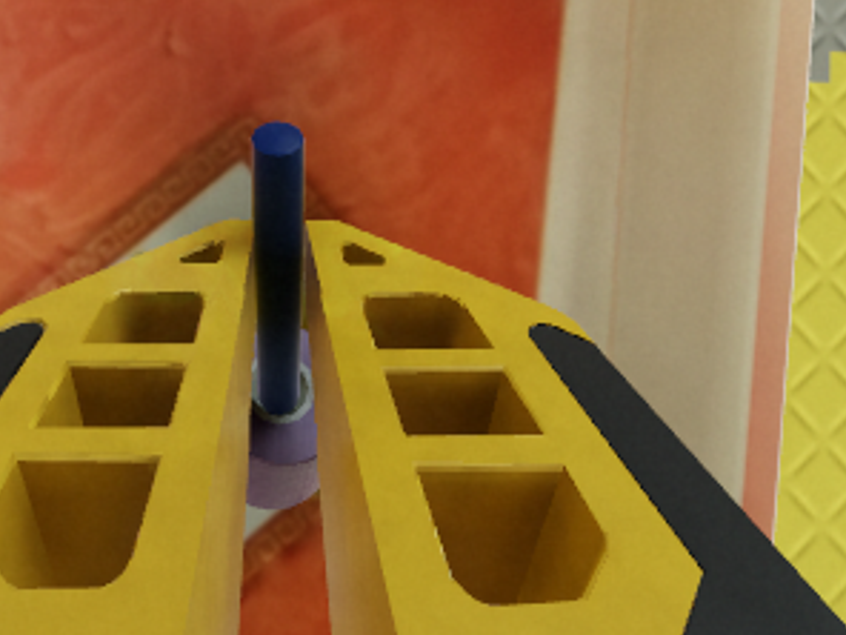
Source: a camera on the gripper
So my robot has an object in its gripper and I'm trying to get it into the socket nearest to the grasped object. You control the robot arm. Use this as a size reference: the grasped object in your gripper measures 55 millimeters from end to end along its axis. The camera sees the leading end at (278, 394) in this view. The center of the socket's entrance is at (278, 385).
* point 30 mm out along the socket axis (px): (305, 266)
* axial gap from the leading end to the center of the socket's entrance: 0.002 m
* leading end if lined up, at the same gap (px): (280, 380)
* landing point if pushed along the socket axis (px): (277, 400)
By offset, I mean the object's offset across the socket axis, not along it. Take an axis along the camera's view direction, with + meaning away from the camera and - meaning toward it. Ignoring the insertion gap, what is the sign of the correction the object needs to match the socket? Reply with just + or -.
+
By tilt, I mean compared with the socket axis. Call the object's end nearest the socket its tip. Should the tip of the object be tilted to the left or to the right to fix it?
The tip should be tilted to the left.
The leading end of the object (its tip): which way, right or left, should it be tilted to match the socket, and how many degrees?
Left, 7°
